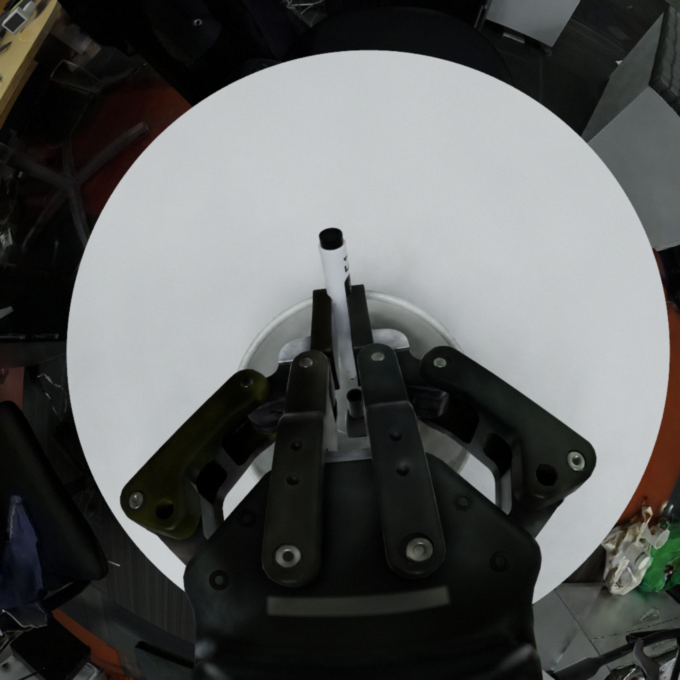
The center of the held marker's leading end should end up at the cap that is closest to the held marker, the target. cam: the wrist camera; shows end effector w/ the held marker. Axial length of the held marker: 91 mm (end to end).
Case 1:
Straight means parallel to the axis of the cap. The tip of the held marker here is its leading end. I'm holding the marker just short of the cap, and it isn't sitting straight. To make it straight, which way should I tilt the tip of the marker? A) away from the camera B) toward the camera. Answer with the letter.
B
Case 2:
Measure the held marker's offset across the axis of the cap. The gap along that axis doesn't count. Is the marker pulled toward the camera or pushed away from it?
pulled
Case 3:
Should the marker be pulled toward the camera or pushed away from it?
pushed
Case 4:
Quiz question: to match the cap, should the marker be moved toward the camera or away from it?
Away from it
